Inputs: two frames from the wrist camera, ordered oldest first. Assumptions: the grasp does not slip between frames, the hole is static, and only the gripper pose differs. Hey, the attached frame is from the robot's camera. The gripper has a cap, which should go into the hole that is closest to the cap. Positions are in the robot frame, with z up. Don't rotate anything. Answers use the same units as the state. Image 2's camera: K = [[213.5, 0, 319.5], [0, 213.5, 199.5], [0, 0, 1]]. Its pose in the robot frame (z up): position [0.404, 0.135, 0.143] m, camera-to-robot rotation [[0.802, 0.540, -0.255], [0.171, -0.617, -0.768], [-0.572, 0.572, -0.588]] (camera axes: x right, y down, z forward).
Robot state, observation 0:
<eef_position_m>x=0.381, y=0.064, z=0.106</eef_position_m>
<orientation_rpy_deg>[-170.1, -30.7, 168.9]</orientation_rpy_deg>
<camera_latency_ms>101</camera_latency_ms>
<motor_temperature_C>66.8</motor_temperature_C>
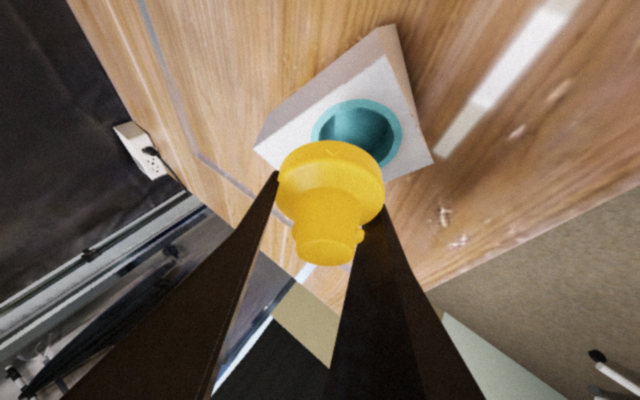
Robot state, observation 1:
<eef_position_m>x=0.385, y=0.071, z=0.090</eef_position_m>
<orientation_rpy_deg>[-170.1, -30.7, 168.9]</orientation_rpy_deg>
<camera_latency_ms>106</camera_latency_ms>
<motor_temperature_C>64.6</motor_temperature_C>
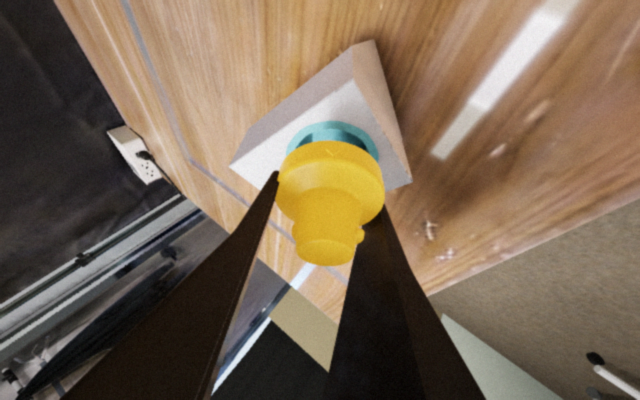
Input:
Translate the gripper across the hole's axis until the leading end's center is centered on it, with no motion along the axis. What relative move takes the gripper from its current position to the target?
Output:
x=0.002, y=-0.017, z=-0.001
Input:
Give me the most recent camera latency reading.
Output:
106 ms
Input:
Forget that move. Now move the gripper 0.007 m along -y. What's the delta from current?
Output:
x=0.000, y=-0.007, z=0.000
